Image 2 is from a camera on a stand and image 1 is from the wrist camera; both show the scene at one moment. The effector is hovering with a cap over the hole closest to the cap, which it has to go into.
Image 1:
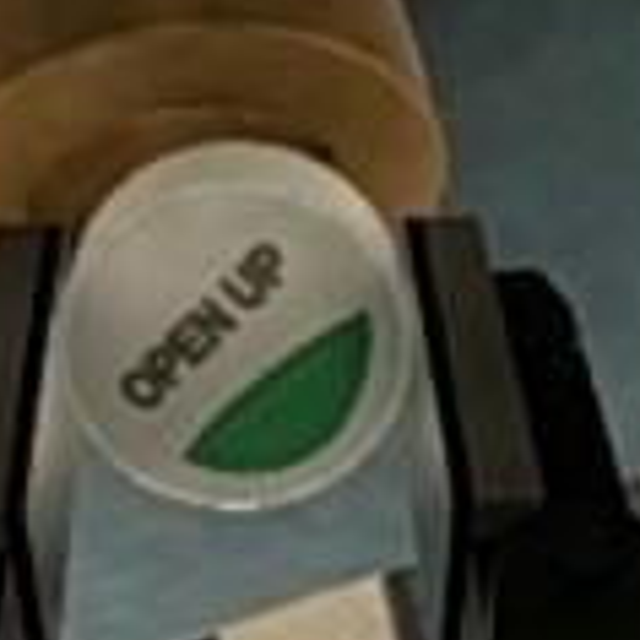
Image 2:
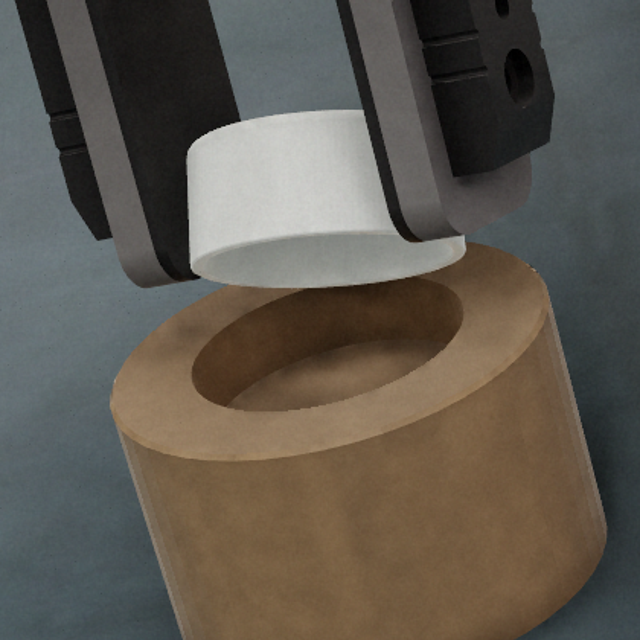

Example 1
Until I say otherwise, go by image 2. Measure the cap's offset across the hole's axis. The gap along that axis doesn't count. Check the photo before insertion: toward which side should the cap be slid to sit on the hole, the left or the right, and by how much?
The left, 2.6 mm
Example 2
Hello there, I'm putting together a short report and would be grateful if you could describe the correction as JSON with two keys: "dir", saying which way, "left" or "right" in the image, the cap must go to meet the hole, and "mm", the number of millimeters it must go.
{"dir": "left", "mm": 2.6}
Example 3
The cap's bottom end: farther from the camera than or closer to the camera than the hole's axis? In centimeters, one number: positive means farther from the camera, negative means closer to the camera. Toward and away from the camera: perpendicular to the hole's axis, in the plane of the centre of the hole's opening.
-0.19
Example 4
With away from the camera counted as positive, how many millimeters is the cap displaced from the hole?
-1.9 mm
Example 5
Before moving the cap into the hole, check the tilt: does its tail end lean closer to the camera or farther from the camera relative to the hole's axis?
farther
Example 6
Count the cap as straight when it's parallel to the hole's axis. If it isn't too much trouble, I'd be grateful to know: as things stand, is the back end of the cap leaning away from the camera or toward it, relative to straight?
Away
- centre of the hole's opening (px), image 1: (188,220)
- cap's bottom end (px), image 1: (236,303)
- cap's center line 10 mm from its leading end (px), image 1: (235,337)
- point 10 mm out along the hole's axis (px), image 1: (201,301)
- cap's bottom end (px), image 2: (328,261)
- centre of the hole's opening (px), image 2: (327,341)
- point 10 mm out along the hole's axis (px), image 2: (305,264)
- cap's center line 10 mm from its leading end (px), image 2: (322,174)
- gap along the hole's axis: 1.04 cm
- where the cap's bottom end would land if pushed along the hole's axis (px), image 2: (351,342)
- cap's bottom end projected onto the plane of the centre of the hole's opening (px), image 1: (221,218)
